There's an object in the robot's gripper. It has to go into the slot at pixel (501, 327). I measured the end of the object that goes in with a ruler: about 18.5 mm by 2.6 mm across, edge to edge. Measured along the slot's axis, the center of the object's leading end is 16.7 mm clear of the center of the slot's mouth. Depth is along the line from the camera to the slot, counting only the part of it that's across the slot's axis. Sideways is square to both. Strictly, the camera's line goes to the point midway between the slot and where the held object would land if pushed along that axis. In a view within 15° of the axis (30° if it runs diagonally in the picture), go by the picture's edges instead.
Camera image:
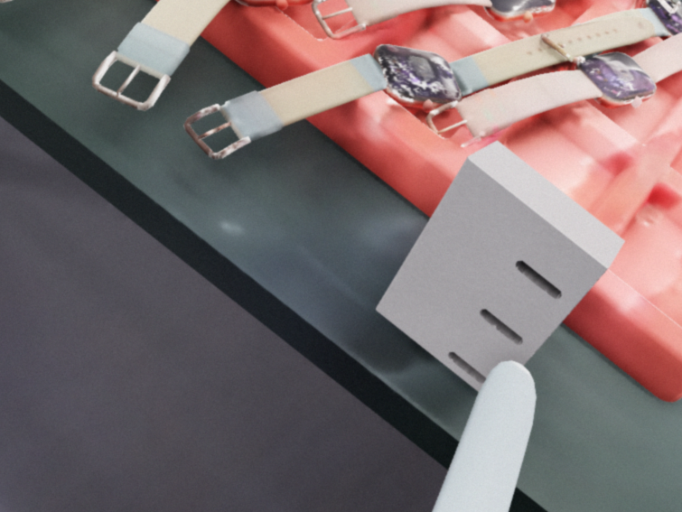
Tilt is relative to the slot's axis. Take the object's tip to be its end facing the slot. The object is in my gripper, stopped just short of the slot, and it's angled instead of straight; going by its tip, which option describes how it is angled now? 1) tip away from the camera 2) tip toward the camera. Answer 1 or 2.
2
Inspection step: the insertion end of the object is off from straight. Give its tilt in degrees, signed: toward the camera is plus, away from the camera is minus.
4°
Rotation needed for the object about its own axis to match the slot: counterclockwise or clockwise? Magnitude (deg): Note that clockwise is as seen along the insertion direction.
clockwise, 1 deg
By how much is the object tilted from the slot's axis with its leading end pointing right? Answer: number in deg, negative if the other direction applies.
-10
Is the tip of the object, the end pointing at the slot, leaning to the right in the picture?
No
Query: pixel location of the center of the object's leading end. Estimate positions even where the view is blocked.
(519, 366)
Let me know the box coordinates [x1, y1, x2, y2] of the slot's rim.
[479, 309, 522, 344]
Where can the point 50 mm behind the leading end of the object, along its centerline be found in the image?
(486, 466)
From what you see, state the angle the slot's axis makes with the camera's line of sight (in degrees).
31 deg
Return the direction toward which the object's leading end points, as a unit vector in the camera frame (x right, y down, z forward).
[0.28, -0.62, 0.73]
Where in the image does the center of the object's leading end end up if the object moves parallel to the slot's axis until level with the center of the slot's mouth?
(532, 346)
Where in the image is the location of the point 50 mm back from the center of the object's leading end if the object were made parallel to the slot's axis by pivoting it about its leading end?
(467, 441)
